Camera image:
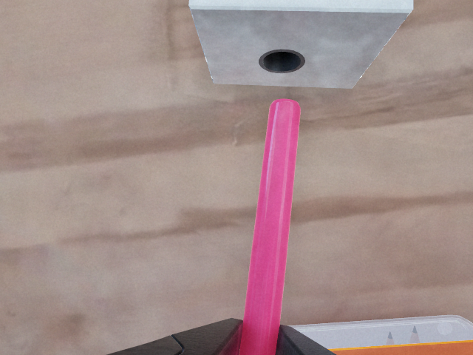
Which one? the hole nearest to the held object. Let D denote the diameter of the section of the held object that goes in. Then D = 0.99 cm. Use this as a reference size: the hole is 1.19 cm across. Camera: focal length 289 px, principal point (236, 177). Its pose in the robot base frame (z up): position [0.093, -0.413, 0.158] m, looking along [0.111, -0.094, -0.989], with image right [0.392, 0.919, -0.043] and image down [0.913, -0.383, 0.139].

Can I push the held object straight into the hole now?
No. Swing the held object's back end 3° right, pivoting on its leading end. Move the held object 1.9 mm left and 0.8 mm farther from the camera. Then guide it straight in.
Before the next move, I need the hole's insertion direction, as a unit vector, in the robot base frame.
[-0.86, 0.43, -0.26]
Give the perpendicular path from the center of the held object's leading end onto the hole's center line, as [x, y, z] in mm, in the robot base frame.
[-0.5, -1.7, -1.0]
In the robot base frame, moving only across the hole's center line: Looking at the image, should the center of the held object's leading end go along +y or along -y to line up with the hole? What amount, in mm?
-y, 1.7 mm
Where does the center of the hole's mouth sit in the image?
(281, 62)
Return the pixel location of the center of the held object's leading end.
(285, 103)
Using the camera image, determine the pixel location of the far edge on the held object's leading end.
(285, 109)
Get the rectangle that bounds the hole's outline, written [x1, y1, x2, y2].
[262, 51, 301, 71]
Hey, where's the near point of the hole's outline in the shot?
(281, 51)
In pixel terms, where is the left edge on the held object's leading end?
(269, 102)
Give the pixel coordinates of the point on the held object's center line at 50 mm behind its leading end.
(267, 269)
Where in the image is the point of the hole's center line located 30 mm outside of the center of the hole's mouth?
(276, 154)
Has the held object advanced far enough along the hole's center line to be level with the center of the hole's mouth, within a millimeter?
no
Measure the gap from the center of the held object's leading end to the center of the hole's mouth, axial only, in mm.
14.1 mm
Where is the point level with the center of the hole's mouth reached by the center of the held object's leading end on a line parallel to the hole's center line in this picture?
(287, 60)
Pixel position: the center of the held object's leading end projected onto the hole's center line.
(279, 104)
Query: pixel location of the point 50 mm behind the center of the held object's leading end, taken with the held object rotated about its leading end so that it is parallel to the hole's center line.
(277, 271)
